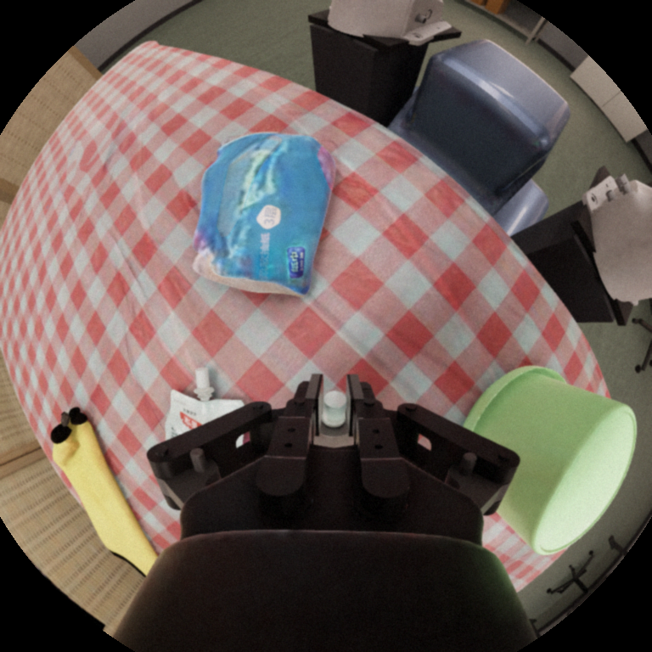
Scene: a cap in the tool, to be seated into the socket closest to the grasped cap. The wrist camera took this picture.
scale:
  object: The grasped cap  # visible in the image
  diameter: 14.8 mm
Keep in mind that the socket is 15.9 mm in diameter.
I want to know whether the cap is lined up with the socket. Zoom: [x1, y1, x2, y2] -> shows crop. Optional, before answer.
[280, 370, 380, 470]
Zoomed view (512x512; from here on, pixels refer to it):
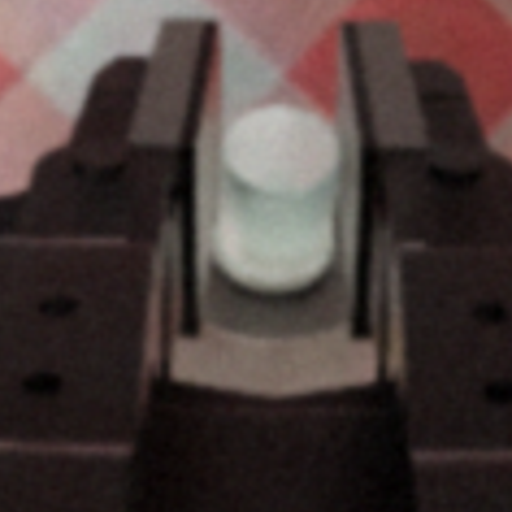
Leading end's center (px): (273,245)
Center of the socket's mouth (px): (275,254)
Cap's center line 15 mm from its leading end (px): (279,168)
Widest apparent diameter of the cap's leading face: 119 px
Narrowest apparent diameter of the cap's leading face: 92 px
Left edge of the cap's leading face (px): (213,242)
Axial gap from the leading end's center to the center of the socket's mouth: 1.0 mm
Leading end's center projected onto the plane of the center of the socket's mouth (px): (273,251)
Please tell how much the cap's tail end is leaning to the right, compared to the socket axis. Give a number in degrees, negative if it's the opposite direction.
1
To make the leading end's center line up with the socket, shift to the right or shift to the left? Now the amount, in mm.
Right, 0.3 mm
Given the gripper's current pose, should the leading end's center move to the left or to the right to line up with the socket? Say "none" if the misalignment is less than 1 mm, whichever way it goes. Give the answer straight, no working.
none
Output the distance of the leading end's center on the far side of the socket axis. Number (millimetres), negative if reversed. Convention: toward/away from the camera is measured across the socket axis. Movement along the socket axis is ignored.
0.6
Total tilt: 7 degrees
